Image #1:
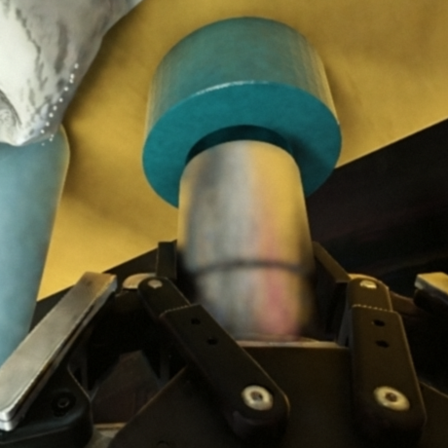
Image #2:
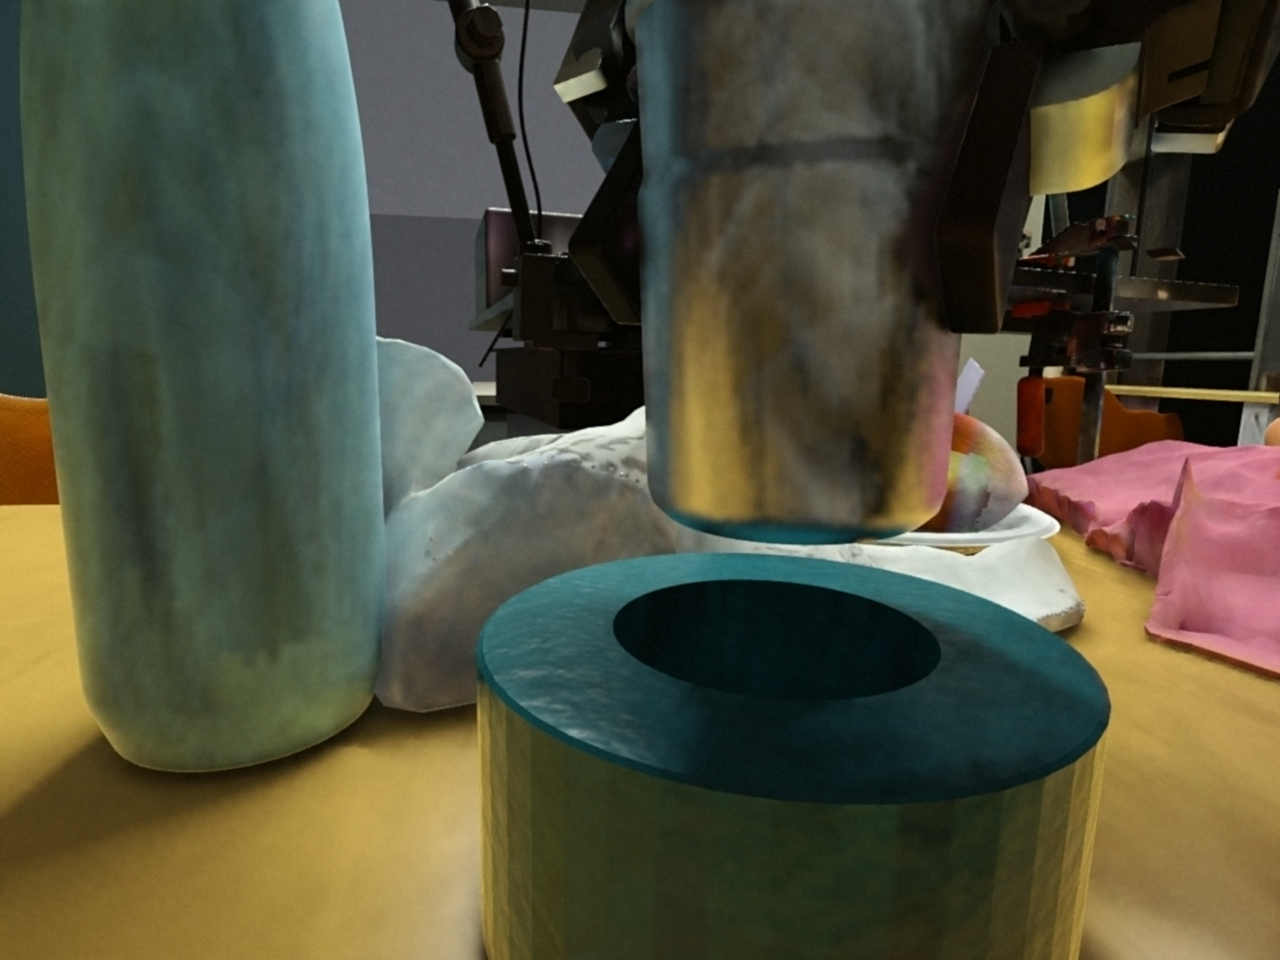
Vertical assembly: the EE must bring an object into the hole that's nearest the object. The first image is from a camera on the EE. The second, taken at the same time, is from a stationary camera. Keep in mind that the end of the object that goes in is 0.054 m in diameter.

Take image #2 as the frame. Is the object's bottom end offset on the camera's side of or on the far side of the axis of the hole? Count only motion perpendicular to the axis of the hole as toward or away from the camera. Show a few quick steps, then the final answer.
Image #2: leading end at (790, 509), hole at (770, 626)
Image #1: leading end at (237, 174), hole at (237, 166)
Let g be the gap along the axis, d the offset away from image #2's camera, and s the offset to the right in image #2
s ≈ 2.4 mm
In image #2 it looks 21.7 mm out along the axis: 0.94 g + 0.35 d = 21.7
In image #1 it looks 3.9 mm out along the axis: 0.74 g - 0.66 d - 0.12 s = 3.9
Solving: g = 18.0 mm, d = 13.8 mm
Answer: far side
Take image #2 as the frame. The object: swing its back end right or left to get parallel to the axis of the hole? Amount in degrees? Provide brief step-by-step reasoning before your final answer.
Leading end at (790, 509)
50 mm back along its center line: (798, 228)
If it were straight, that would be at (804, 230)
The difference has a component of 6.9 px left
At about 5.9 px/mm, that's 6.9 / 5.9 = 1.2 mm
Its back end leans asin(1.2 / 50) = 1° that way, so its leading end points right
Answer: 1 degree right
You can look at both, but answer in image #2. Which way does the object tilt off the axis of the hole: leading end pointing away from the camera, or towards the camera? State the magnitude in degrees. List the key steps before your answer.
If it were straight, the object would be seen about 79° from end-on
It's seen about 75° from end-on
Its back end leans 79 - 75 = 4° towards the camera, so its leading end points away from the camera
Answer: 4 degrees away
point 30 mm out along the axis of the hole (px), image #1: (240, 213)
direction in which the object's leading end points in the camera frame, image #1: [0.05, -0.89, 0.45]
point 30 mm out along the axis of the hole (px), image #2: (779, 455)
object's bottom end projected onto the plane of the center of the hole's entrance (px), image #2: (785, 602)
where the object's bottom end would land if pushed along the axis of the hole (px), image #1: (235, 146)
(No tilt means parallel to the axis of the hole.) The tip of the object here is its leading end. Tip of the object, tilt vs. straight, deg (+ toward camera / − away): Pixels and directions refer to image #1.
4°
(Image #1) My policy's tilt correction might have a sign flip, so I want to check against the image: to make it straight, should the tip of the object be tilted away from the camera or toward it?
The tip should be tilted away from the camera.
